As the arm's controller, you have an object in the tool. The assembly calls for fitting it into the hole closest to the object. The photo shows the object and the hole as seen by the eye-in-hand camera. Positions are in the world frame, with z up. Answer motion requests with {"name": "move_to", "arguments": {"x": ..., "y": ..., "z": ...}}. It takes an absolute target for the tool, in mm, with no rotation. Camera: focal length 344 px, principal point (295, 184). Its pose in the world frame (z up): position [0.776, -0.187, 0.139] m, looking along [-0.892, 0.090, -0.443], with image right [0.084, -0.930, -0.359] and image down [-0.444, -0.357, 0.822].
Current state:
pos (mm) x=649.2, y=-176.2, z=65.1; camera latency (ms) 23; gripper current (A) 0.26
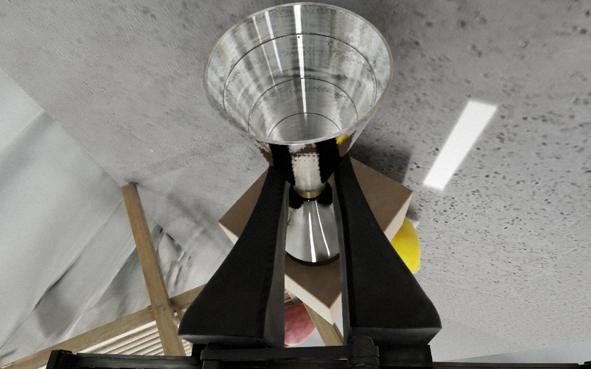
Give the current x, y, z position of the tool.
x=649.2, y=-176.2, z=65.1

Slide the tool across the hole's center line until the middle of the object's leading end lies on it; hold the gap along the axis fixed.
{"name": "move_to", "arguments": {"x": 649.0, "y": -175.3, "z": 63.2}}
